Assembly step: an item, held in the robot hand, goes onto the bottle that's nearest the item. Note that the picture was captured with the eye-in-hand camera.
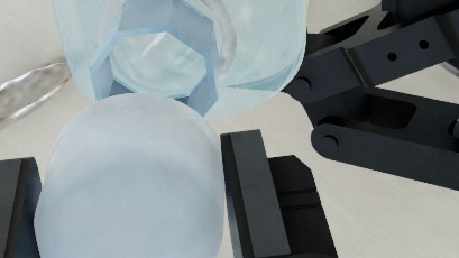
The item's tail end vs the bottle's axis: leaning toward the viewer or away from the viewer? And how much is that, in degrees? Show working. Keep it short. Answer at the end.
Leading end at (137, 171)
20 mm back along its center line: (138, 234)
If it were straight, that would be at (125, 236)
The difference has a component of 3.5 px toward the viewer
At about 4.94 px/mm, that's 3.5 / 4.94 = 0.7 mm
Its tail end leans asin(0.7 / 20) = 2° that way, so its leading end points away from the viewer
So: 2° toward

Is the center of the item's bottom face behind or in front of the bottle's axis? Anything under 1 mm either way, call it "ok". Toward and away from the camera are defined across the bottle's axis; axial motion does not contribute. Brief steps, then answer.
Leading end at (137, 171), bottle at (154, 84)
Gap along the axis ≈ 34.5 mm
Pushed straight on, it lands at (152, 85)
Its miss has a component of 0.9 px away from the viewer
Scale that way ≈ 4.27 px/mm
Offset = 0.9 / 4.27 = 0.2 mm
So: ok

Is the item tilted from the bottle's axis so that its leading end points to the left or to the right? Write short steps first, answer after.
Leading end at (137, 171)
20 mm back along its center line: (138, 234)
If it were straight, that would be at (125, 236)
The difference has a component of 12.0 px to the right
At about 6.1 px/mm, that's 12.0 / 6.1 = 2.0 mm
Its tail end leans asin(2.0 / 20) = 6° that way, so its leading end points to the left
So: Left

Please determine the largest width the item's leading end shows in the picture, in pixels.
178

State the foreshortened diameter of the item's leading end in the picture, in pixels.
152

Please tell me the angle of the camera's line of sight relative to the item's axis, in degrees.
31

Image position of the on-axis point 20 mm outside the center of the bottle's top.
(145, 131)

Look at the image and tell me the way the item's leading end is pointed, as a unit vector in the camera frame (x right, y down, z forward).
[0.00, -0.54, 0.84]

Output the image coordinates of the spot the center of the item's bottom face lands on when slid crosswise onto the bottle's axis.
(138, 171)
